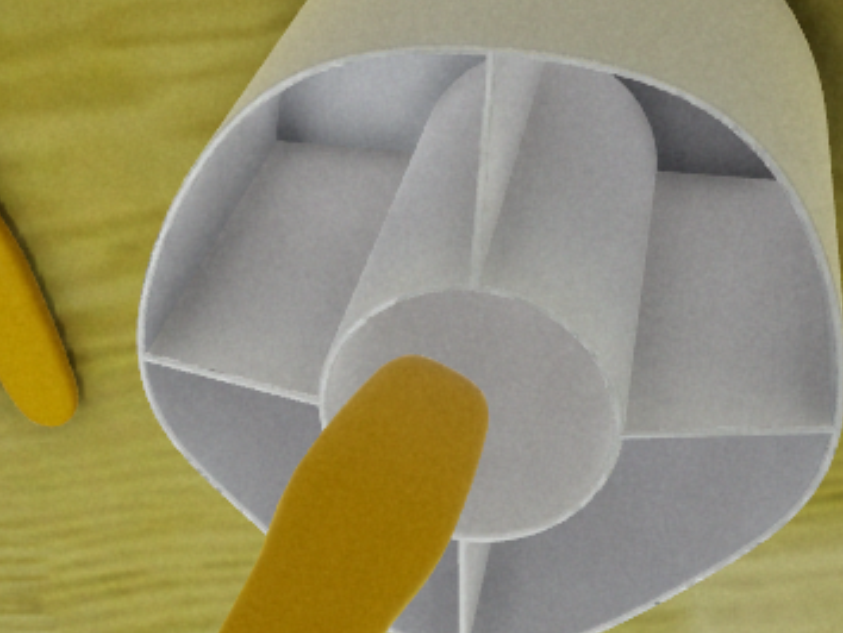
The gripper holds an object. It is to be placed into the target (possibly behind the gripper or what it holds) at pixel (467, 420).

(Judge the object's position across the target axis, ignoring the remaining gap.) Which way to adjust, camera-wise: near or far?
Far.

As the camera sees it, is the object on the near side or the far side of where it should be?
the near side

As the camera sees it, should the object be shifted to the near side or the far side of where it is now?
the far side

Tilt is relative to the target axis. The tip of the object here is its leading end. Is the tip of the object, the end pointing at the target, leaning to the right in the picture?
Yes

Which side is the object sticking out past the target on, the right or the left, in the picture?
left

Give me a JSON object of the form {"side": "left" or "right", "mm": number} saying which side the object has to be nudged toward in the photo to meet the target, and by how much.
{"side": "right", "mm": 5}

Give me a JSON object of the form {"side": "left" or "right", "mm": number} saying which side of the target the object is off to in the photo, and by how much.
{"side": "left", "mm": 5}

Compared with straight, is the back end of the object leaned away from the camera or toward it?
Toward the camera
